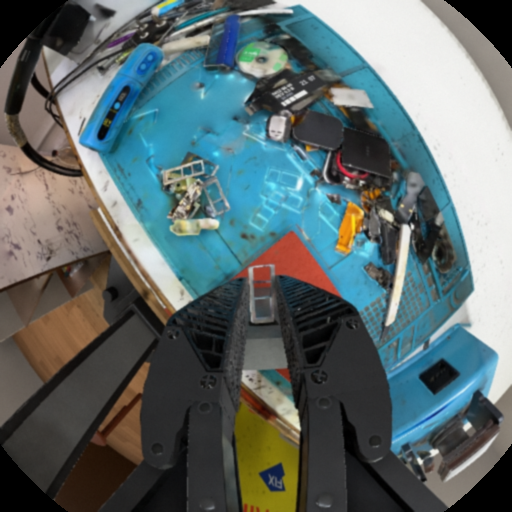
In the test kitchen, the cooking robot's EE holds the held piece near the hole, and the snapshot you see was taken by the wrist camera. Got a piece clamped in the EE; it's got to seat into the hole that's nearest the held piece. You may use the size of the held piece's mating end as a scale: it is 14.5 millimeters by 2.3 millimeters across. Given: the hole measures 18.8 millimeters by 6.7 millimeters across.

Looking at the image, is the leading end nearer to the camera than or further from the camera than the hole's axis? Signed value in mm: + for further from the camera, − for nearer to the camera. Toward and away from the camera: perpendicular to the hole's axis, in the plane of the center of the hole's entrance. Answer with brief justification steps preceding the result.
Leading end at (262, 322), hole at (263, 323)
Gap along the axis ≈ 2.1 mm
Pushed straight in, it lands at (262, 325)
Its miss has a component of 1.8 px nearer to the camera
Scale that way ≈ 0.79 px/mm
Offset = 1.8 / 0.79 = 2.3 mm
Answer: -2.3
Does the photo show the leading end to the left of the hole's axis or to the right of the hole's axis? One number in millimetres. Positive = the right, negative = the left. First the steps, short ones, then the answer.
Leading end at (262, 322), hole at (263, 323)
Gap along the axis ≈ 2.1 mm
Pushed straight in, it lands at (262, 325)
Its miss has a component of 0.5 px to the left
Scale that way ≈ 1.64 px/mm
Offset = 0.5 / 1.64 = 0.3 mm
Answer: -0.3
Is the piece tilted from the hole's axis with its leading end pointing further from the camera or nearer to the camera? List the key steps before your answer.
If it were straight, the piece would be seen about 61° from end-on
It's seen about 56° from end-on
Its back end leans 61 - 56 = 5° nearer to the camera, so its leading end points further from the camera
Answer: further
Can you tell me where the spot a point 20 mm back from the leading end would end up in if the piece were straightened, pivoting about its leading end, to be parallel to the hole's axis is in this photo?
(262, 291)
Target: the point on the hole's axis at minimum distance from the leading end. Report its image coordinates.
(263, 320)
